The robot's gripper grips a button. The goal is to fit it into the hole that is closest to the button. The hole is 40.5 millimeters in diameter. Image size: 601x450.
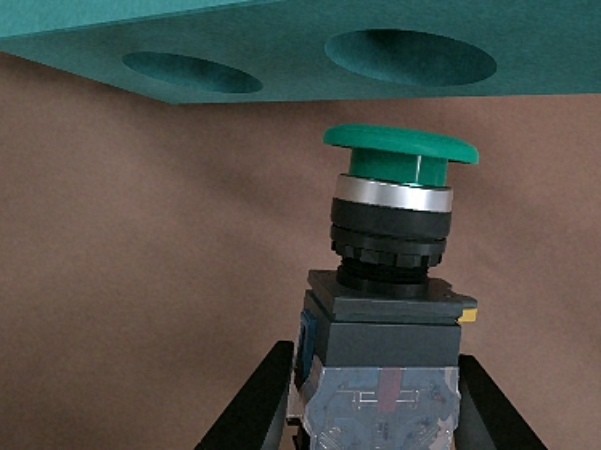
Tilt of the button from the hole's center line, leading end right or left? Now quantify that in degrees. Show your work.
Leading end at (402, 129)
50 mm back along its center line: (376, 330)
If it were straight, that would be at (377, 336)
The difference has a component of 2.0 px left
At about 4.15 px/mm, that's 2.0 / 4.15 = 0.5 mm
Its rear end leans asin(0.5 / 50) = 1° that way, so its leading end points right
So: 1 degree right

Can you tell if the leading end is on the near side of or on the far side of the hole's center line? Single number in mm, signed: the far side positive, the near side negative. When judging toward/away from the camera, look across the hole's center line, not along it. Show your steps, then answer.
Leading end at (402, 129), hole at (410, 61)
Gap along the axis ≈ 14.3 mm
Pushed straight in, it lands at (408, 74)
Its miss has a component of 12.8 px to the far side
Scale that way ≈ 1.2 px/mm
Offset = 12.8 / 1.2 = 10.7 mm
So: +10.7

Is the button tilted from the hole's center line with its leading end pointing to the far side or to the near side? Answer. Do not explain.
near side

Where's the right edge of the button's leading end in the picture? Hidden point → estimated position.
(468, 137)

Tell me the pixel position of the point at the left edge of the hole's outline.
(324, 51)

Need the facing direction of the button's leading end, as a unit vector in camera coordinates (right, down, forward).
[0.13, -0.99, 0.04]

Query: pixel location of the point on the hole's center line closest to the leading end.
(403, 120)
